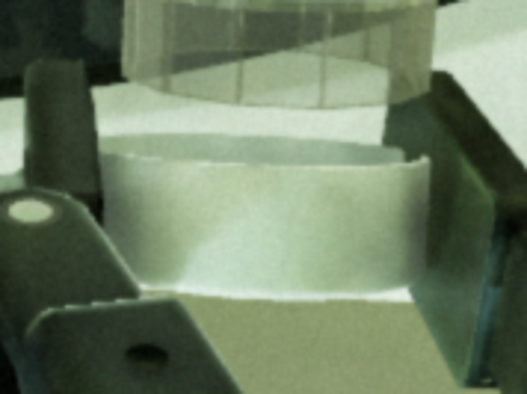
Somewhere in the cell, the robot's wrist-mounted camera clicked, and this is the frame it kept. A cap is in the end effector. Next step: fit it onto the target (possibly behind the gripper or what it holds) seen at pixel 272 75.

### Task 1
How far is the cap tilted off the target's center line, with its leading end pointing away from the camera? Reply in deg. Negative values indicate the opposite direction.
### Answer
9

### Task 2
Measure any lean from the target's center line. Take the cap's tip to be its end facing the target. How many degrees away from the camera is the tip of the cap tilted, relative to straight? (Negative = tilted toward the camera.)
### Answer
9°
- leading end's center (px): [248, 147]
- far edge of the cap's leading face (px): [251, 134]
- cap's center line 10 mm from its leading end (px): [245, 234]
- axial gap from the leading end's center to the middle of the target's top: 8.6 mm
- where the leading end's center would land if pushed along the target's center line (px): [253, 75]
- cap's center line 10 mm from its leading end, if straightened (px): [244, 230]
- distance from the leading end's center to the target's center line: 2.2 mm
